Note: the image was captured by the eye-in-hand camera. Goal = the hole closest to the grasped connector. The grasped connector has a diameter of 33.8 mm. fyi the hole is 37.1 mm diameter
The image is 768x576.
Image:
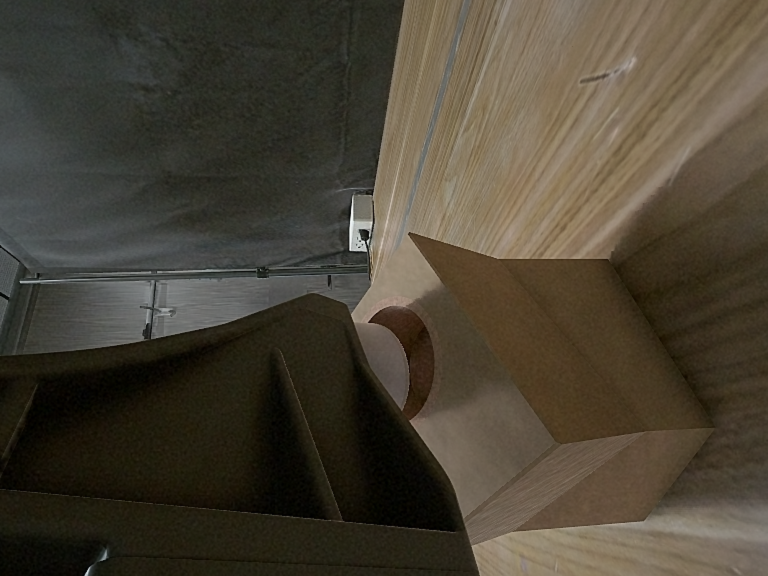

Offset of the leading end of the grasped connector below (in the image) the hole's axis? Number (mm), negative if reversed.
3.9
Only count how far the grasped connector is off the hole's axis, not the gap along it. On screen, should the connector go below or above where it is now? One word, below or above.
above
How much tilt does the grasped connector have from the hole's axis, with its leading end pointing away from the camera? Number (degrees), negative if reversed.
2
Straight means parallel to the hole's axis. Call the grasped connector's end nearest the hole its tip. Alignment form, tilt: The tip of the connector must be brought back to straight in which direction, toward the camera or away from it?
The tip must be brought back 2° toward the camera.
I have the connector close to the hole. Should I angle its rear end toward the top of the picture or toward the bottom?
Top
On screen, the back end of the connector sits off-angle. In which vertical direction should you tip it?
Up
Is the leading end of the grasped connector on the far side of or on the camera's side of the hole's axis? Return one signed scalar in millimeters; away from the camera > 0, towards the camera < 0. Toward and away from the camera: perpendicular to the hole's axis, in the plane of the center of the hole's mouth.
6.4
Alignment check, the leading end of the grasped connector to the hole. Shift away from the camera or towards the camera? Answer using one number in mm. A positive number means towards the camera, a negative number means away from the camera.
6.4
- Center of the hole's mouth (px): [390, 364]
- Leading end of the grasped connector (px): [372, 375]
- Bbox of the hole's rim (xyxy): [354, 305, 434, 425]
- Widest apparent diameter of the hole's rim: 120 px
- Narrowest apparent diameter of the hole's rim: 80 px
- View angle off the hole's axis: 48 degrees
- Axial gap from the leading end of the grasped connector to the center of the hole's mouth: 1.9 mm
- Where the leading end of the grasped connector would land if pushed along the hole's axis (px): [377, 376]
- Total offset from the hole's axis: 7.5 mm
